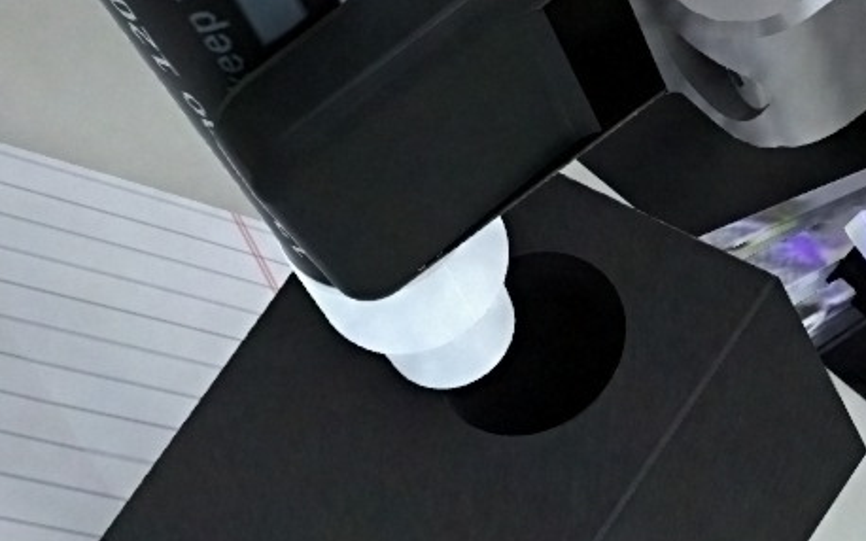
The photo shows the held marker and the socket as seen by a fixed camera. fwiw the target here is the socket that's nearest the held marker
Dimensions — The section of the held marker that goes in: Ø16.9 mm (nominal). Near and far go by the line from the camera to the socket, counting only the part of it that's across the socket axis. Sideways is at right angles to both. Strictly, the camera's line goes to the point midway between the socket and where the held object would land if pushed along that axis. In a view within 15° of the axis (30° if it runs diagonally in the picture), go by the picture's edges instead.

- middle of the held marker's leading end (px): (449, 327)
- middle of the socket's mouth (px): (528, 342)
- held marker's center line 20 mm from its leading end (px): (386, 222)
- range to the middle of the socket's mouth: 20.5 cm
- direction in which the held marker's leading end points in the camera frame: [0.23, 0.36, 0.90]
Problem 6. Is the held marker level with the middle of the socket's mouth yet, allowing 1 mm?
no
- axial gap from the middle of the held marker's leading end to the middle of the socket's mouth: 9.8 mm
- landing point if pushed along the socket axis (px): (487, 373)
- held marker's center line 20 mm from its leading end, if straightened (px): (359, 218)
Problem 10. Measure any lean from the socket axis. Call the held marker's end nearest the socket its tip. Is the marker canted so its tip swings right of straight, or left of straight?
Left
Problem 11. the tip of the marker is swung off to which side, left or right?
left
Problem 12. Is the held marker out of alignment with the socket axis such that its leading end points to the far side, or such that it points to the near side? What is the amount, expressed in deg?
far side, 6°
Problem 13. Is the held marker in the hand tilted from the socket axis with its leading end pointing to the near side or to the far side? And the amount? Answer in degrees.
far side, 6°
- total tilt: 7°
